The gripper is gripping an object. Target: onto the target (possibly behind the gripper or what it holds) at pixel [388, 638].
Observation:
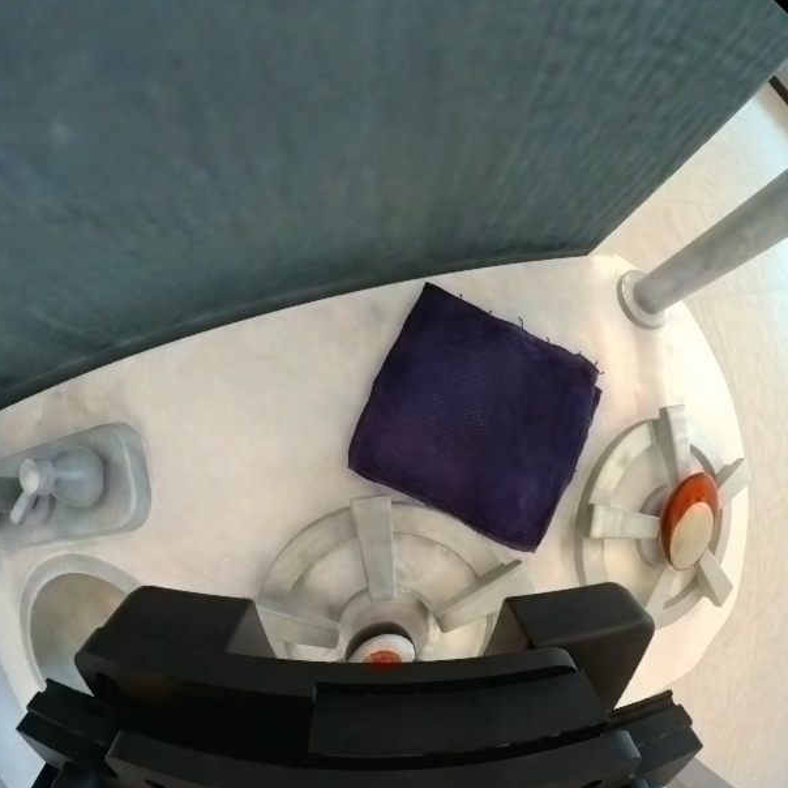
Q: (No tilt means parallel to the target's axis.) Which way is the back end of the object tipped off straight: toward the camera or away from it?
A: The back end is tipped toward the camera.

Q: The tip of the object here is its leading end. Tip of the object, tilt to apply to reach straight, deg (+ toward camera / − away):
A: 9.4°

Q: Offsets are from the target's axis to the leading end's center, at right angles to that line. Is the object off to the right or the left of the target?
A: It's off to the left.

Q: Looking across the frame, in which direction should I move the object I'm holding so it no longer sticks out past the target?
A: To the right.

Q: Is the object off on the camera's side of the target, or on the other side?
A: the other side

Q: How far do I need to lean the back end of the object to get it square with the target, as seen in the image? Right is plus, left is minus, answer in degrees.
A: -4.5°

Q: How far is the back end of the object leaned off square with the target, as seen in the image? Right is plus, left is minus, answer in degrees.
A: 4.5°
